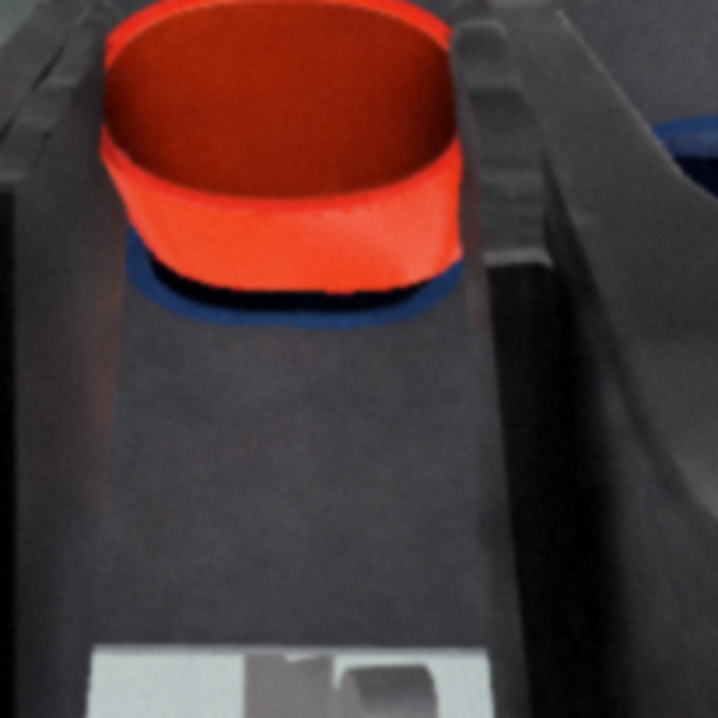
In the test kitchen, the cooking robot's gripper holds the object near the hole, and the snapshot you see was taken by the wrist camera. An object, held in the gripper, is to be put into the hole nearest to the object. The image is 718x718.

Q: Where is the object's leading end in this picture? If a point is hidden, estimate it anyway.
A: x=308, y=183
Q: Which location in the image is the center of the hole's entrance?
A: x=295, y=214
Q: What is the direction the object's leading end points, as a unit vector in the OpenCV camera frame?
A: [0.00, 0.30, 0.96]
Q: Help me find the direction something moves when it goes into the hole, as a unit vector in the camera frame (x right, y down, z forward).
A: [-0.08, 0.23, 0.97]
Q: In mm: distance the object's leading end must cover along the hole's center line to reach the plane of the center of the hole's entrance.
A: Hard to tell when looking along the axis: about 16 to 36 mm. A look from the side would settle it.
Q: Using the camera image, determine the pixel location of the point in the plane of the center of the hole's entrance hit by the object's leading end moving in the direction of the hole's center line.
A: x=300, y=215
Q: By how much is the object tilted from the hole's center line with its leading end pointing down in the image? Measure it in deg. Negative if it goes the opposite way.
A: +4
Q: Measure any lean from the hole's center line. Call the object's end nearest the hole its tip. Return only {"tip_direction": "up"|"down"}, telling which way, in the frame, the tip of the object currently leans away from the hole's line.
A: {"tip_direction": "down"}
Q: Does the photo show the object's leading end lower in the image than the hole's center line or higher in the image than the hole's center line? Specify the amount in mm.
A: 0.1 mm lower
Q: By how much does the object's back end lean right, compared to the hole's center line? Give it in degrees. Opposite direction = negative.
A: -5
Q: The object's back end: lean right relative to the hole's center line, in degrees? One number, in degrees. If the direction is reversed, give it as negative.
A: -5
